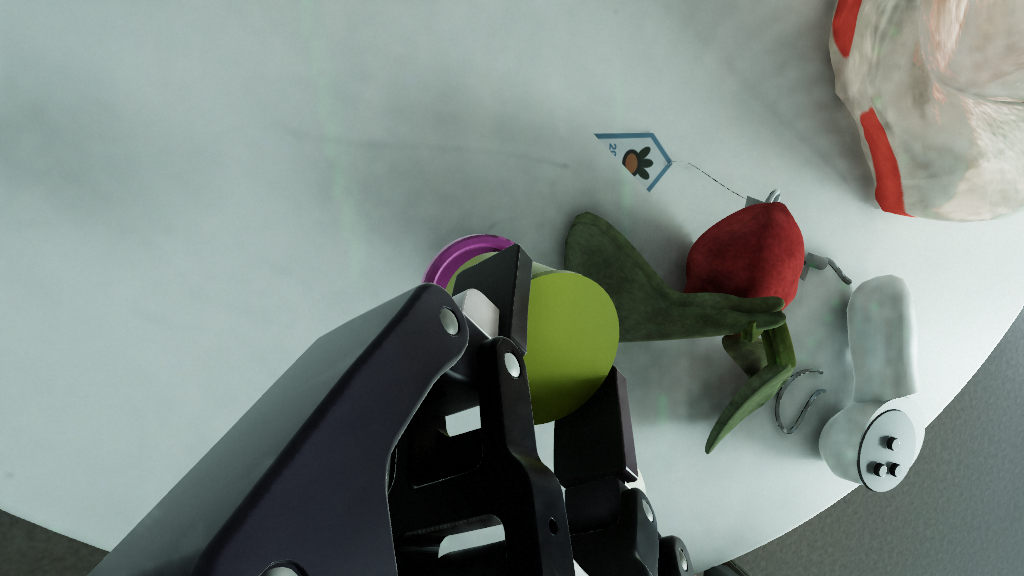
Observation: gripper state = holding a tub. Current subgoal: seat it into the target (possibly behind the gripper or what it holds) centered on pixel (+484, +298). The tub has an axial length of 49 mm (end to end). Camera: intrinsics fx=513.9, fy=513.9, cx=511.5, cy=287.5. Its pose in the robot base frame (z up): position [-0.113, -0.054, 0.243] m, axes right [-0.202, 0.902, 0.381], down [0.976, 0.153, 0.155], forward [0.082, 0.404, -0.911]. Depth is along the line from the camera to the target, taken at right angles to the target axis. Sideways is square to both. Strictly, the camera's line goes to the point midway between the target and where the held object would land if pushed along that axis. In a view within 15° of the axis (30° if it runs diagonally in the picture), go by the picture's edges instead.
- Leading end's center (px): (489, 300)
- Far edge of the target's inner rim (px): (527, 321)
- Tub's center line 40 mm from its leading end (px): (539, 342)
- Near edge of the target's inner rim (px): (437, 274)
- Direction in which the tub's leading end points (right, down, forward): [-0.41, -0.30, 0.86]
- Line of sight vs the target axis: 22°
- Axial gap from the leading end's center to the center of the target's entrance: 12.3 mm
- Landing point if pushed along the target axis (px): (478, 294)

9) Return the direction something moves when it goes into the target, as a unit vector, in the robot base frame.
[0.00, 0.00, -1.00]

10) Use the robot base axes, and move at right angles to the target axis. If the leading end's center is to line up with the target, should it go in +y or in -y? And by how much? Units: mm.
+y, 2.7 mm

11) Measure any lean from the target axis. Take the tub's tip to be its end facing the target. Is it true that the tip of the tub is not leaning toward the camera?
No

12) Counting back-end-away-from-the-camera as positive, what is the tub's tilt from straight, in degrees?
6 degrees

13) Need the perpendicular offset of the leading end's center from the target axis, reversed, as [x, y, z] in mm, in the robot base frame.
[1.3, 2.7, 0.0]

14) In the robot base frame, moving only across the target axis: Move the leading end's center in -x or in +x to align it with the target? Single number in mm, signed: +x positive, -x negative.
1.3

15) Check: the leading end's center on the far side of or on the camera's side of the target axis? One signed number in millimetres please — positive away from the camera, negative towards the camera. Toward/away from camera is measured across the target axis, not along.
-3.0

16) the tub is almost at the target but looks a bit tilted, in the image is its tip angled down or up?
its tip is angled up.
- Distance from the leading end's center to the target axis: 3.1 mm
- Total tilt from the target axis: 9°
